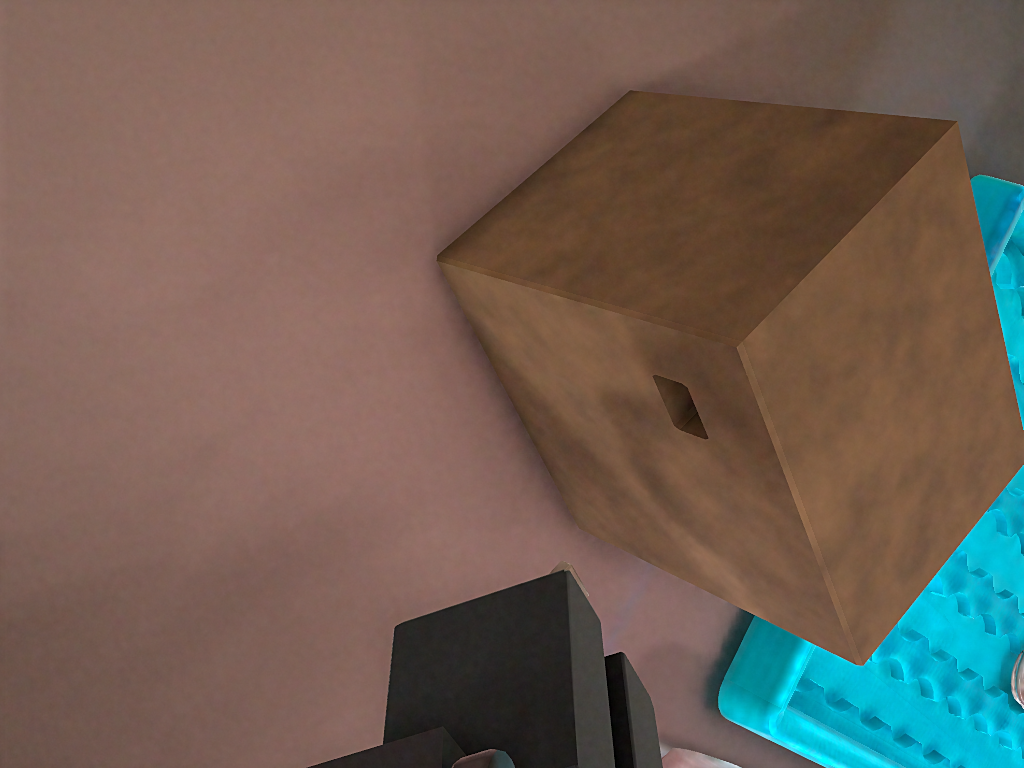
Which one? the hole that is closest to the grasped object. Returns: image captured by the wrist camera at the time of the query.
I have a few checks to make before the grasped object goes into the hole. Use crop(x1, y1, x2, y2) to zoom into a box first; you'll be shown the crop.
crop(540, 310, 850, 620)
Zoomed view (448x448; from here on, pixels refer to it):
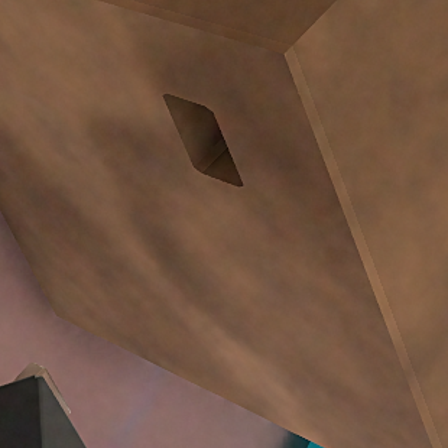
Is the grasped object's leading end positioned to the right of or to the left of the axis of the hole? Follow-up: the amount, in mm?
3.8 mm right
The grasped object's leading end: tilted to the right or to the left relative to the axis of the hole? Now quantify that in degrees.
1 degree left
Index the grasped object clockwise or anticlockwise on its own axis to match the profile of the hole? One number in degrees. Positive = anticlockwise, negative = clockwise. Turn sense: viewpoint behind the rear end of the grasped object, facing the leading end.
-3
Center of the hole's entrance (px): [203, 140]
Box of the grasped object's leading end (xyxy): [30, 359, 73, 413]
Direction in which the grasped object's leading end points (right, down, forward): [0.66, -0.64, 0.38]
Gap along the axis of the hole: 18.9 mm
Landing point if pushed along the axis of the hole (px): [247, 179]
